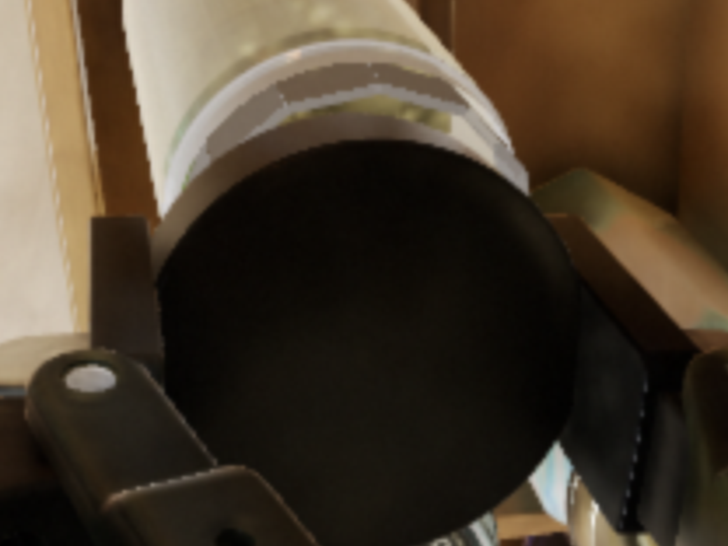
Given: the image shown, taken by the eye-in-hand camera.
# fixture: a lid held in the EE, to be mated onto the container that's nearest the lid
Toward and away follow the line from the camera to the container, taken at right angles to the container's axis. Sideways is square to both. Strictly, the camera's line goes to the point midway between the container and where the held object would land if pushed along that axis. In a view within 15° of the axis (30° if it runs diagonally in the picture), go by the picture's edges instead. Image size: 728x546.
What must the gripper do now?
Swing the lid's tail end 3 degrees to the left and 8 degrees away from the viewer, pivoting on its leading end. Shift the lid 5 mm to the right and 3 mm toward the viewer. Then slide it straight on.
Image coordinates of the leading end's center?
[340, 315]
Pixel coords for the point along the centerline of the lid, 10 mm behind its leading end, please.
[359, 349]
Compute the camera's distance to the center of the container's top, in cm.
16.5 cm
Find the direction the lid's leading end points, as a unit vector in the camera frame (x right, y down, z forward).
[-0.04, -0.23, 0.97]
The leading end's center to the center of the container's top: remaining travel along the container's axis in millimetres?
8 mm
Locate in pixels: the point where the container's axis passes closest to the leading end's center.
[373, 279]
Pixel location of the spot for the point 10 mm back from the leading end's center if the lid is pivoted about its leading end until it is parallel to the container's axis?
[359, 362]
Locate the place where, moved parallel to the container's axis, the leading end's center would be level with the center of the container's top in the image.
[328, 283]
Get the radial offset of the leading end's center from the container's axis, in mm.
6
